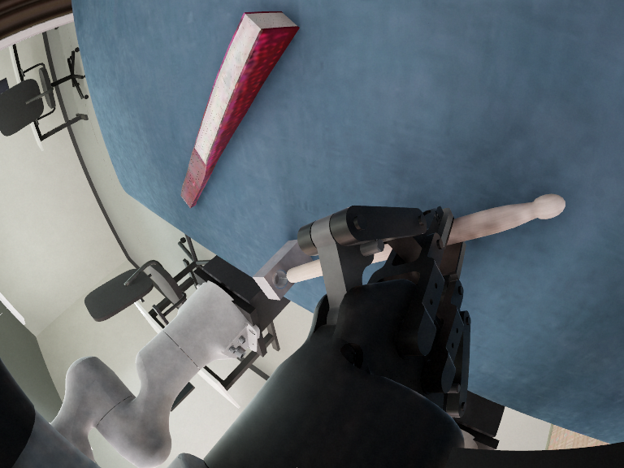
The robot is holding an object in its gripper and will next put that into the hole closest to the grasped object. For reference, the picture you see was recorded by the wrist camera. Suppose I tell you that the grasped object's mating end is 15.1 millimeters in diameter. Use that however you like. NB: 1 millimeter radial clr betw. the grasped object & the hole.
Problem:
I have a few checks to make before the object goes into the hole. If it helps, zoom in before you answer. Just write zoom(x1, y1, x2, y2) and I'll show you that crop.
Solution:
zoom(240, 210, 340, 310)
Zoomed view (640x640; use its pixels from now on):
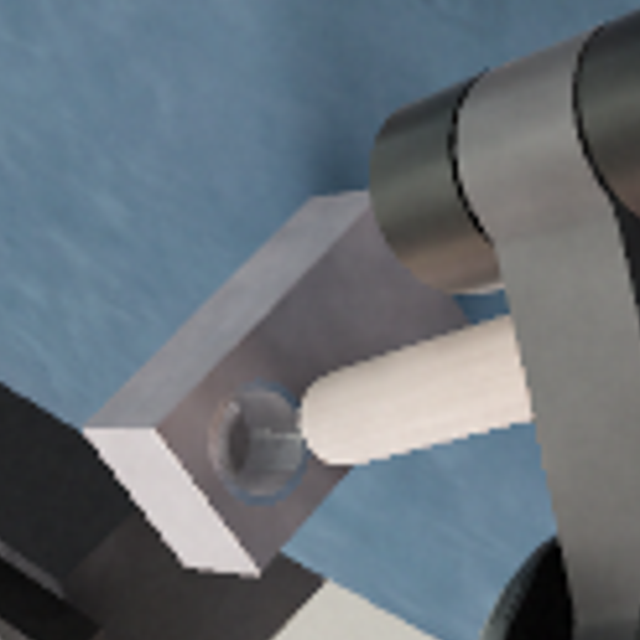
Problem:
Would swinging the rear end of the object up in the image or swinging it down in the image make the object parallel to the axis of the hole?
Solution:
down
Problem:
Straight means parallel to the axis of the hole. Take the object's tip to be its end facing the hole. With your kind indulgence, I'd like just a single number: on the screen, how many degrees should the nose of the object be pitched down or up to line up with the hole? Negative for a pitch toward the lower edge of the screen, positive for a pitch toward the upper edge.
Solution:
+8°
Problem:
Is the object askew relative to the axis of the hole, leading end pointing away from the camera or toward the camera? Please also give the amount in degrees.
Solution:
3° away
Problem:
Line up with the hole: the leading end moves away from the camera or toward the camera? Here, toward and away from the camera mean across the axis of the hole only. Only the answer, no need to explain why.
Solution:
toward
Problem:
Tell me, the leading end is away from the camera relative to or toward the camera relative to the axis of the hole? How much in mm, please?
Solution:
5.2 mm away
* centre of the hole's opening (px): [261, 442]
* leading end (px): [331, 421]
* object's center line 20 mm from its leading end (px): [411, 402]
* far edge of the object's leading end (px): [367, 422]
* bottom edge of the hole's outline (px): [260, 495]
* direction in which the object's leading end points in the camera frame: [-0.64, 0.25, 0.73]
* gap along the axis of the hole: 11.3 mm
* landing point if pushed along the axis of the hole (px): [287, 421]
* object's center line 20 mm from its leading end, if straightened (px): [416, 422]
